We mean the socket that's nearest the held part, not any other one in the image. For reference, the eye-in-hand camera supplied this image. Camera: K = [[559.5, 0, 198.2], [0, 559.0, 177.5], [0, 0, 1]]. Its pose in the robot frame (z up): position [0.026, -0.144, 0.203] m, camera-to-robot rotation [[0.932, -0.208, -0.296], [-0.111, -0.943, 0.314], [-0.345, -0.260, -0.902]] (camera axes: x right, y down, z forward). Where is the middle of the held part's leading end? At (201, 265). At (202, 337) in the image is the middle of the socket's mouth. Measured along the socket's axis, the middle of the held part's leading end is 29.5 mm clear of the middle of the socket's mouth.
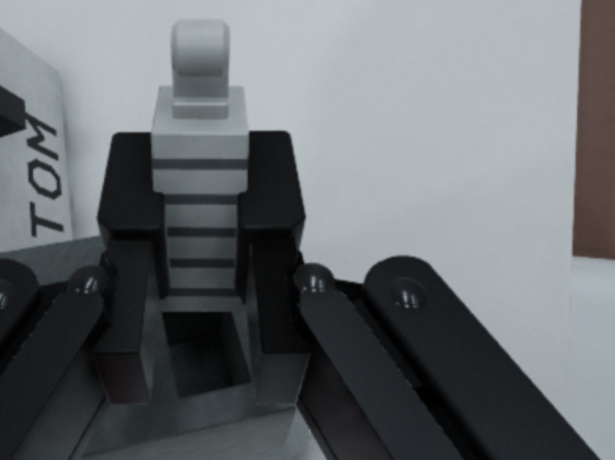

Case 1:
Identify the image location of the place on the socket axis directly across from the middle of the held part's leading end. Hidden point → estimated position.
(202, 251)

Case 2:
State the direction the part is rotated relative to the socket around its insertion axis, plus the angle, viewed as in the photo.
clockwise, 13°

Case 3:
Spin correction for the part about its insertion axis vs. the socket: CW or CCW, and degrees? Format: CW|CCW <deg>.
CCW 13

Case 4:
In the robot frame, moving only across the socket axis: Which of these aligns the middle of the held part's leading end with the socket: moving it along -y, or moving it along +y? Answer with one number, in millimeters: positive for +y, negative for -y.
2

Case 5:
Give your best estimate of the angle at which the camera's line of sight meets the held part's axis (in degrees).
48

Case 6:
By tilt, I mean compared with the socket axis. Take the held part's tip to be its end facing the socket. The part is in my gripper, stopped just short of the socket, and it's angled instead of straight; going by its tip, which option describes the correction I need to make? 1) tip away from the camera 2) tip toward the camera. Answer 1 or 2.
1

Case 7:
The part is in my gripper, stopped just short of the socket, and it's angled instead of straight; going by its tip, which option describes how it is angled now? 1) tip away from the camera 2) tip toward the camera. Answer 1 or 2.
2

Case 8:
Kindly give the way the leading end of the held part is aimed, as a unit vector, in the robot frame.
[-0.33, -0.61, -0.71]

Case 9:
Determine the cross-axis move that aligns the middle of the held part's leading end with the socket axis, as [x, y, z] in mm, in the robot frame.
[0.1, 2.4, -1.2]

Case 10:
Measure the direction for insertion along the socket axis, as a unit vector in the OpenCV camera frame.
[0.01, 0.68, 0.74]

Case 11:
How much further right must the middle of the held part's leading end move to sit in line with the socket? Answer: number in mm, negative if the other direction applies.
0

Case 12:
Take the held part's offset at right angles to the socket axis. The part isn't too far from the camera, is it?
No, it isn't.

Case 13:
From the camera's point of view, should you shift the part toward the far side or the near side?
The far side

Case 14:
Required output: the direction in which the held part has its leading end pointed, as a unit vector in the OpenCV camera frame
[0.00, 0.83, 0.55]

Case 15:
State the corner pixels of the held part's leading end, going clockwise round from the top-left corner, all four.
(167, 226), (236, 227), (241, 313), (158, 312)

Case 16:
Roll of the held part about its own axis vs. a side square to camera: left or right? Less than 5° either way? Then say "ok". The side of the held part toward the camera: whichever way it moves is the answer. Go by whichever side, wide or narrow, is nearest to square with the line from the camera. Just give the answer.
ok

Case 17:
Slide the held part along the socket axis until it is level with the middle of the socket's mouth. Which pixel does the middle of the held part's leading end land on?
(201, 349)
